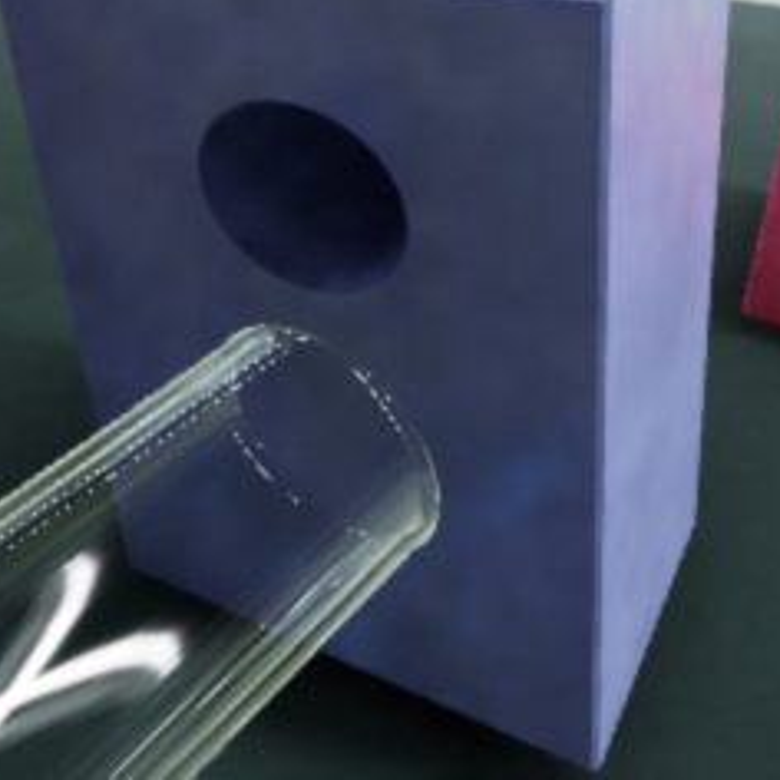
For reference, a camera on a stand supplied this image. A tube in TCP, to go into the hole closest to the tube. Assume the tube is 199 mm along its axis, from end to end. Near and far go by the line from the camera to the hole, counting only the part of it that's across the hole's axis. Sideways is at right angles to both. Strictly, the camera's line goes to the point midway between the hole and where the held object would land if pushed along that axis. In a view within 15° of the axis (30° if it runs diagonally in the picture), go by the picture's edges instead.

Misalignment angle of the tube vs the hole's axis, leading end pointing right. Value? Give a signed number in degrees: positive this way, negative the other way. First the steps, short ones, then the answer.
Leading end at [329, 432]
20 mm back along its center line: [110, 617]
If it were straight, that would be at [153, 646]
The difference has a component of 48.1 px left
At about 17.01 px/mm, that's 48.1 / 17.01 = 2.8 mm
Its rear end leans asin(2.8 / 20) = 8° that way, so its leading end points right
Answer: 8
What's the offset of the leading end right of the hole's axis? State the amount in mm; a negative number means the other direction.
14.6
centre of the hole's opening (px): [298, 199]
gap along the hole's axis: 17.0 mm
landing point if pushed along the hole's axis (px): [434, 305]
